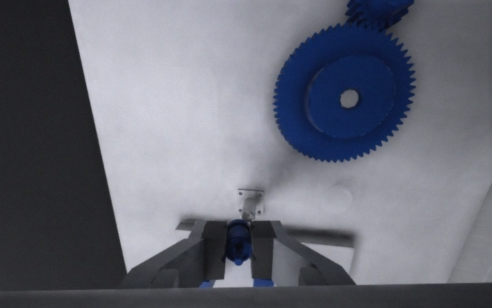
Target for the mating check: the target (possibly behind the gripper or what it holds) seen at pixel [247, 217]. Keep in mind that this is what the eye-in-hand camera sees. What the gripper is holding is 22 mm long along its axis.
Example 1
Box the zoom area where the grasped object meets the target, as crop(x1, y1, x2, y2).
crop(190, 200, 290, 300)
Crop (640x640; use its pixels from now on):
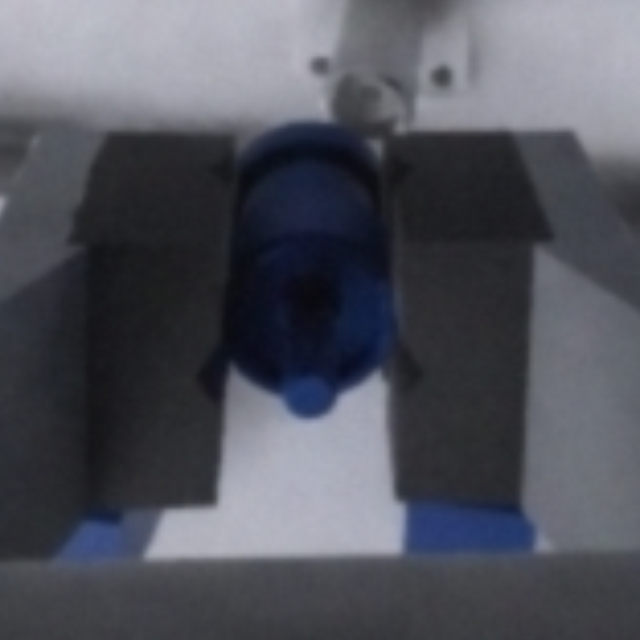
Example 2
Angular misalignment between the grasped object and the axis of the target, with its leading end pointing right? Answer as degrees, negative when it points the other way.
-7.9
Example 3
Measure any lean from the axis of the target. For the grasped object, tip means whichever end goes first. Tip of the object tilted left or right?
Left
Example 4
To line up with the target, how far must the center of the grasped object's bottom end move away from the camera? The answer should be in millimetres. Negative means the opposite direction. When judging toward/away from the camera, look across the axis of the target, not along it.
-3
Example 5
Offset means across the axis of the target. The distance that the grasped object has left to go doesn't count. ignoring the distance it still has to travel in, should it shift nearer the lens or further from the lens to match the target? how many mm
nearer the lens, 3 mm
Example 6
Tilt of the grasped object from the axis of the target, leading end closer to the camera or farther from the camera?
farther
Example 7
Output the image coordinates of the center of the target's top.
(367, 109)
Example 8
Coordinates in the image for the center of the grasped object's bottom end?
(307, 197)
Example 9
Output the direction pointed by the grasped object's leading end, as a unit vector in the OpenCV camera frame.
[-0.05, -0.13, 0.99]
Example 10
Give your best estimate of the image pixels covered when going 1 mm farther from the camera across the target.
9.8
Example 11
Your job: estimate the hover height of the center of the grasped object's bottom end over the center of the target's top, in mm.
8
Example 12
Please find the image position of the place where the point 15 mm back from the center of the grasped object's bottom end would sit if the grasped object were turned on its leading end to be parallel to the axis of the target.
(272, 350)
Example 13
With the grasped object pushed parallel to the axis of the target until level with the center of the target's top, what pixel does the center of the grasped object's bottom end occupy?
(322, 130)
